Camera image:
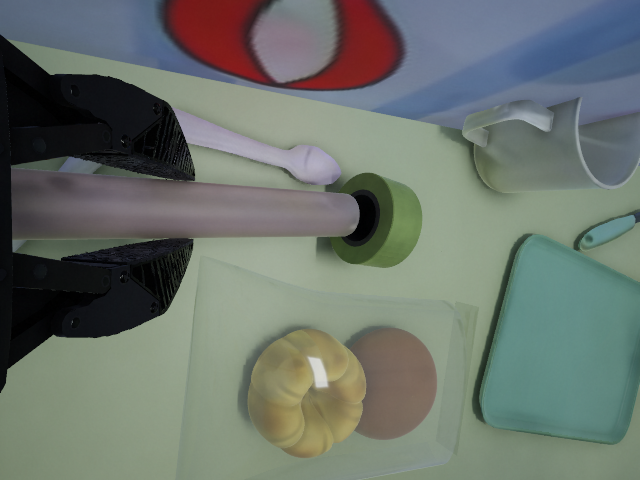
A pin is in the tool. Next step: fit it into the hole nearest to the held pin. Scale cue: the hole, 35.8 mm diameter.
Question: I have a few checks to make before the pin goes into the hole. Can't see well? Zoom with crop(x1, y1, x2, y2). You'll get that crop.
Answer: crop(160, 90, 400, 330)
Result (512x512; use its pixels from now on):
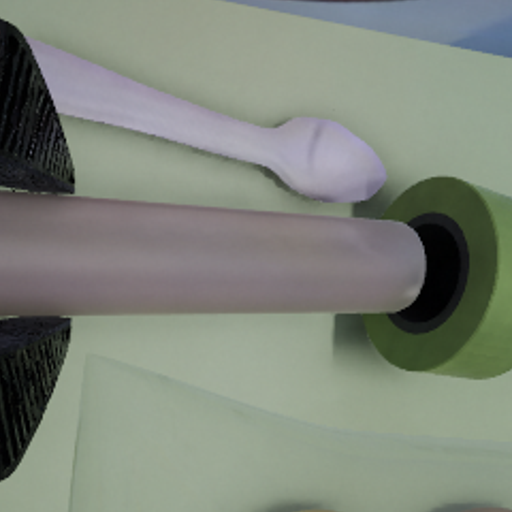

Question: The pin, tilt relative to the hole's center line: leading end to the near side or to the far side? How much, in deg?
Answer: 0°

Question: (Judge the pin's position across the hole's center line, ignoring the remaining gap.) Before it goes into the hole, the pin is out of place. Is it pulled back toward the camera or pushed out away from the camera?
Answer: Pulled back

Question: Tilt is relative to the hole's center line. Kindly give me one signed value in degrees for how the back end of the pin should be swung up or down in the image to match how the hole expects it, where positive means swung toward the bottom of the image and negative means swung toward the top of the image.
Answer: -9°

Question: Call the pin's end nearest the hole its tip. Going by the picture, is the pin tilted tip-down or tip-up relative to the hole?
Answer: tip-up

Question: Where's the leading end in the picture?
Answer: (398, 267)

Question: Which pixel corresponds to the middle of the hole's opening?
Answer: (421, 273)

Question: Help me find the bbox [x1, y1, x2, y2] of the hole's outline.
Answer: [387, 223, 460, 323]

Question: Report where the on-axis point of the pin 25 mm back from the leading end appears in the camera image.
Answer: (337, 265)

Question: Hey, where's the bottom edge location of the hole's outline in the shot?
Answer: (409, 323)

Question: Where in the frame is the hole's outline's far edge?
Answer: (389, 265)

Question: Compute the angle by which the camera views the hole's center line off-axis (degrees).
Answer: 47

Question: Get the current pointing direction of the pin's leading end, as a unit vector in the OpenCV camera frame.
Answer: [0.81, -0.01, 0.59]

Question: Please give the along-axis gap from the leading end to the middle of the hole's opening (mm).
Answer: 13.5

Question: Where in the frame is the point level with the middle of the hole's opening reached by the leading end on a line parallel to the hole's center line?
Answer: (427, 274)
